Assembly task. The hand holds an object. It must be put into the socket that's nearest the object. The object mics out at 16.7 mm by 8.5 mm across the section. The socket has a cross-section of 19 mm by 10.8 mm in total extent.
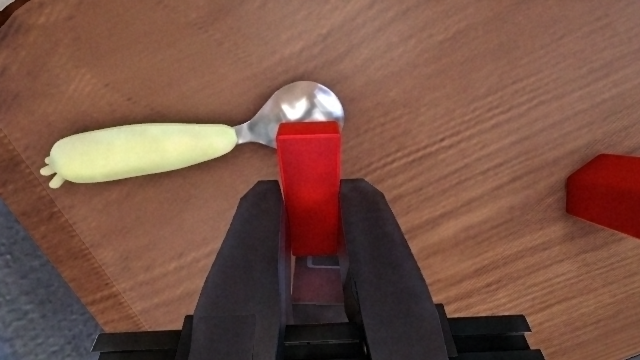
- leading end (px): (314, 247)
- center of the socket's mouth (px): (336, 255)
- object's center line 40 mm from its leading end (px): (310, 156)
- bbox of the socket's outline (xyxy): [311, 244, 363, 267]
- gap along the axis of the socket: 4 mm
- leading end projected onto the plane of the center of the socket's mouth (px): (314, 254)
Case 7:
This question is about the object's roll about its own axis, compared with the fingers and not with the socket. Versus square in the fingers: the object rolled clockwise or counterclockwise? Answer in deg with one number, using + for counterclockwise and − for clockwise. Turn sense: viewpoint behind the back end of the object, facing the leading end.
-1
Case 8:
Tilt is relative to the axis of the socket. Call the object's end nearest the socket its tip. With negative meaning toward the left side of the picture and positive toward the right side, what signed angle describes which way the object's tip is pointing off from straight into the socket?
+4°
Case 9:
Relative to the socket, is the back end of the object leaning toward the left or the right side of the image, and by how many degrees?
Toward the left side, 4 degrees
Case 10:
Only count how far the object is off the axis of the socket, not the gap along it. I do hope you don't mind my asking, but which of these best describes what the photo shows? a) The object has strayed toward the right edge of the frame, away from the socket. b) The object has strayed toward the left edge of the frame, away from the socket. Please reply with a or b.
b
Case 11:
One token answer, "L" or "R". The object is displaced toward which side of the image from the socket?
L
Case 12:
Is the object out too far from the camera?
No
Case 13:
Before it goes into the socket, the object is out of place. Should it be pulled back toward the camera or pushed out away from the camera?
Pushed out
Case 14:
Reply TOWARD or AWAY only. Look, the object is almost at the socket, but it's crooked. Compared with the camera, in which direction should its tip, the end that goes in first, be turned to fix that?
TOWARD
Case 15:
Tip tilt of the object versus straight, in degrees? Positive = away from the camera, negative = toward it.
+8°
